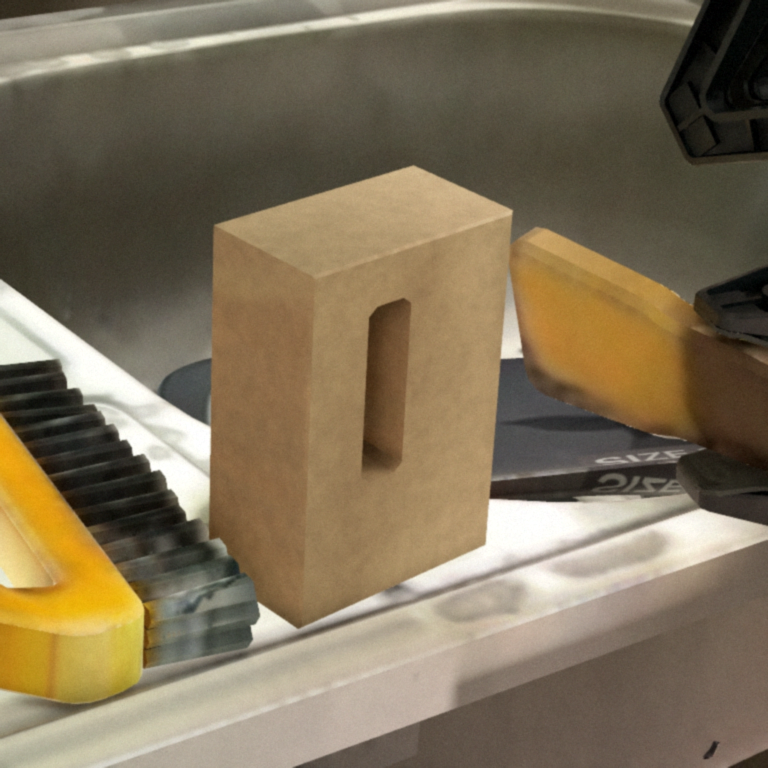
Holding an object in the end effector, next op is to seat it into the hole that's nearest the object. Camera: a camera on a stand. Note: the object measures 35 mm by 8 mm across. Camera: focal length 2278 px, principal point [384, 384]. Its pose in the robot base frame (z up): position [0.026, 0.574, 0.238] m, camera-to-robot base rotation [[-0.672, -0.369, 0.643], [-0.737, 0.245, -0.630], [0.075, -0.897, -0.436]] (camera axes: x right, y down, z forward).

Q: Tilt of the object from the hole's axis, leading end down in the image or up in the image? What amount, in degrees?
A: 2° down
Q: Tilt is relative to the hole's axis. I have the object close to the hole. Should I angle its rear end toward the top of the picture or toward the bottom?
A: Bottom
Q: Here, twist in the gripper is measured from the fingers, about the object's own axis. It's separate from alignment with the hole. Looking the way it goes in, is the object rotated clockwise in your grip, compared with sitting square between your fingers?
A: No
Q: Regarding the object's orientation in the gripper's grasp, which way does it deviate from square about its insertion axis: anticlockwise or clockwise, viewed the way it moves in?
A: Anticlockwise
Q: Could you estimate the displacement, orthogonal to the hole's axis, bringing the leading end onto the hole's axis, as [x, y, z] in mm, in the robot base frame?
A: [0.0, 18.5, -20.0]
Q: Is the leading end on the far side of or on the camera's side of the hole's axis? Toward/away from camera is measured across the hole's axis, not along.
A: Far side
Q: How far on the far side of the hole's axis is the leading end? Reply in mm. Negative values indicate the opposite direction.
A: 4.8
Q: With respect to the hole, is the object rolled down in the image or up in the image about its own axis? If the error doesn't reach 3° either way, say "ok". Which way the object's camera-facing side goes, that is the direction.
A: Down
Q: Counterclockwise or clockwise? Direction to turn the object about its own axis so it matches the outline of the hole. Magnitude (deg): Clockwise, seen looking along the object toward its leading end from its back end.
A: 14° clockwise
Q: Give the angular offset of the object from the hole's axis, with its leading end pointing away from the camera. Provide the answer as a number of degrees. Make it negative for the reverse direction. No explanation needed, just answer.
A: 1
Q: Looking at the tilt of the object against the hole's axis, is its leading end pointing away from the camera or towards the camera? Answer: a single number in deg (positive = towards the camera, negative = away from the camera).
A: -1
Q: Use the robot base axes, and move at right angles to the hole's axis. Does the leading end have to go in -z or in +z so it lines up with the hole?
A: -z
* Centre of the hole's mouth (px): [385, 391]
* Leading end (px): [525, 304]
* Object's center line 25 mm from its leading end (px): [624, 347]
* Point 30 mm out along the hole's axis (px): [496, 452]
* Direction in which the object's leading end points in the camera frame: [-0.67, -0.33, 0.66]
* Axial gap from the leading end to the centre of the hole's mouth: 16.5 mm
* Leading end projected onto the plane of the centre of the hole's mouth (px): [464, 274]
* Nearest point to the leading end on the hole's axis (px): [445, 424]
